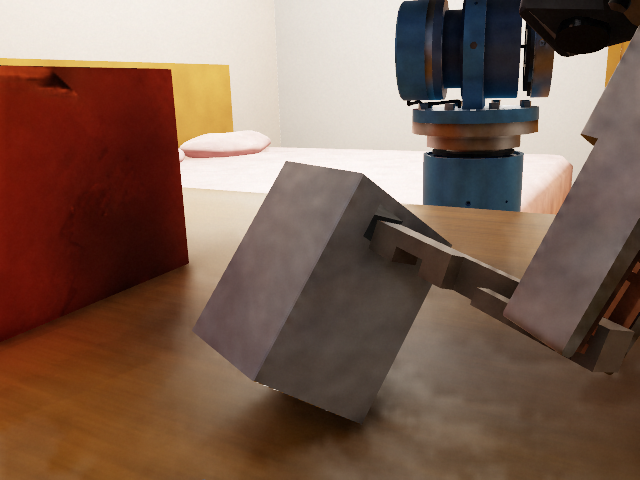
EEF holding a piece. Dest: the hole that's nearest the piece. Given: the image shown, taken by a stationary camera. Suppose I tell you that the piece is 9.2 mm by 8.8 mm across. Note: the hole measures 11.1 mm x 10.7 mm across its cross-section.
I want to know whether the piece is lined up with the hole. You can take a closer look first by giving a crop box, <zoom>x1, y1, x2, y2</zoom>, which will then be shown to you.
<zoom>290, 150, 470, 330</zoom>
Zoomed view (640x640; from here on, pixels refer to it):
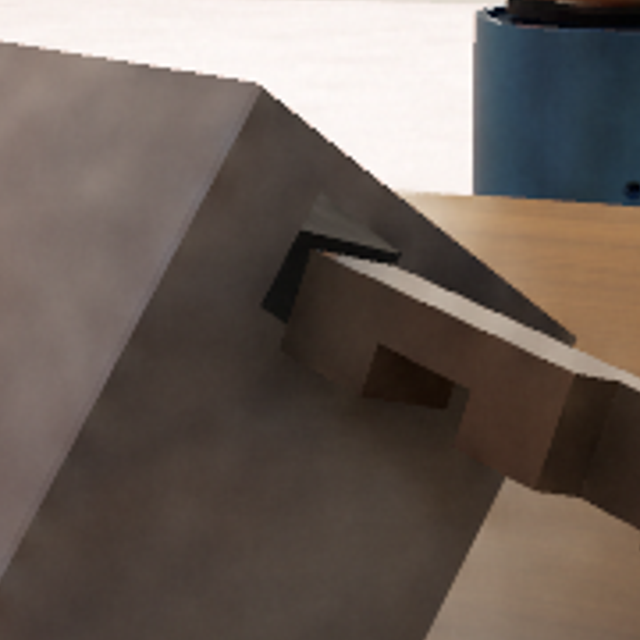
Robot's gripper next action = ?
Swing the piece's tail end 7° up in the image, pivoting on its leading end. Roll it 19° clockwise, as seen from its tail end. Shift the piece 2.2 mm up in the image. Then push it straight in.
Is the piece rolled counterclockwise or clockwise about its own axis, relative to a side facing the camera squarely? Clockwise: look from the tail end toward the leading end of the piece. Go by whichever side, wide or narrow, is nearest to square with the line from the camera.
counterclockwise
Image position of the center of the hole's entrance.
(332, 279)
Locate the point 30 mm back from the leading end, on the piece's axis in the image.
(592, 436)
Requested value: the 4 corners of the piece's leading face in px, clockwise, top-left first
(311, 248), (394, 266), (362, 365), (278, 351)
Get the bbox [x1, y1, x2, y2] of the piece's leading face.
[278, 248, 394, 365]
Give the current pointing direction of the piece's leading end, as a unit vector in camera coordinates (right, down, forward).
[-0.51, -0.31, 0.80]
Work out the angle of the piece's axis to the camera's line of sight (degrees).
42°
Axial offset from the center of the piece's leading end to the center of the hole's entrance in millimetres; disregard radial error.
2.0 mm
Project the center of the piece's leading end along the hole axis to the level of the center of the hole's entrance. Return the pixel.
(322, 303)
